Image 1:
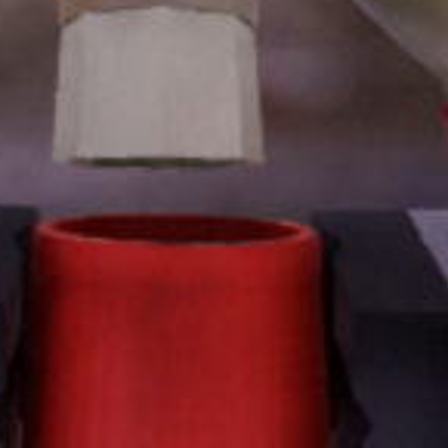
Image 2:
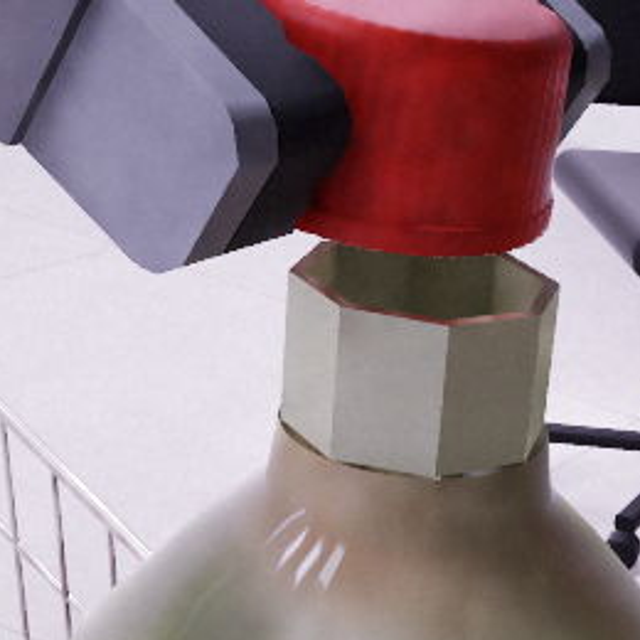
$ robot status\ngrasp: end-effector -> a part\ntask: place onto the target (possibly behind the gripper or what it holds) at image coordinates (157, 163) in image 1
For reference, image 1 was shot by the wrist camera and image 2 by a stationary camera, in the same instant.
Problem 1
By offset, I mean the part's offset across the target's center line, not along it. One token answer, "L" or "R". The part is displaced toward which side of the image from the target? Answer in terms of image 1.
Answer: R
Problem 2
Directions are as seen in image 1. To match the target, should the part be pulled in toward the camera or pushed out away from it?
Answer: Pushed out
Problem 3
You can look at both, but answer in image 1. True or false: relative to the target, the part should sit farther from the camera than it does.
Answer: True
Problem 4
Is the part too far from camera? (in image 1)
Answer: No
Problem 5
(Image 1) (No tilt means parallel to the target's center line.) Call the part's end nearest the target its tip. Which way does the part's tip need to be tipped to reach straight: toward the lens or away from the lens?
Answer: Away from the lens, by 5°.
